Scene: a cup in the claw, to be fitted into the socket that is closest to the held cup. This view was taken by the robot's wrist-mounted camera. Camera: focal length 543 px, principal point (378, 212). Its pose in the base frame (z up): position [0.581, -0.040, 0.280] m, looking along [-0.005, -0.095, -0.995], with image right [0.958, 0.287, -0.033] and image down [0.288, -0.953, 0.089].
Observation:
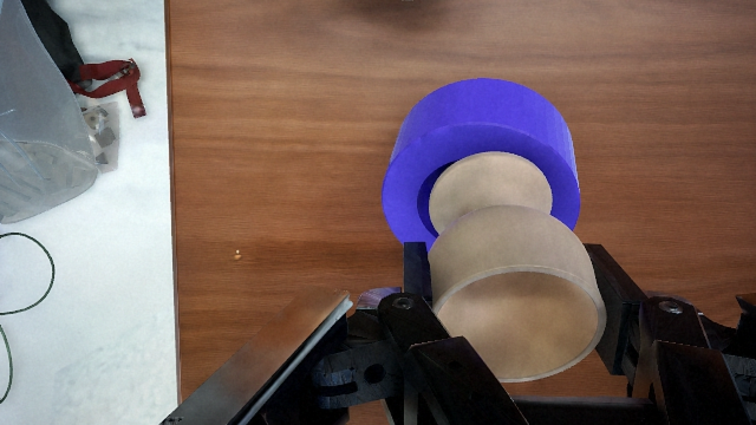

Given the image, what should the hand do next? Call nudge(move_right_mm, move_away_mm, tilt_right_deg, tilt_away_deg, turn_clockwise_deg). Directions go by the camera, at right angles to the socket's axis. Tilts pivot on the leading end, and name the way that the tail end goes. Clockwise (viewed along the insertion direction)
nudge(-3.9, 7.1, -9, 2, 0)
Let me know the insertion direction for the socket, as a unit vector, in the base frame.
[0.00, 0.58, -0.81]
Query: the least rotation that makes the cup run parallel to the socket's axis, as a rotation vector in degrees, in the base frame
[4, -7, -5]
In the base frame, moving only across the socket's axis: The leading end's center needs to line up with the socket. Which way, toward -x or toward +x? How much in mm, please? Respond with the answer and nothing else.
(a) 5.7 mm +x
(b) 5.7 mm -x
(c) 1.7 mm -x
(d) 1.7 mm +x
c
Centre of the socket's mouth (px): (476, 208)
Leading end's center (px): (488, 200)
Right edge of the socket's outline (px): (539, 213)
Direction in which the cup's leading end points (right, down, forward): [0.04, -0.61, 0.79]
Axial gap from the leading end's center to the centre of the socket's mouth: 4.3 mm
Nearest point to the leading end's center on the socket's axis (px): (476, 215)
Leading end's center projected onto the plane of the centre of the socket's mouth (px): (489, 193)
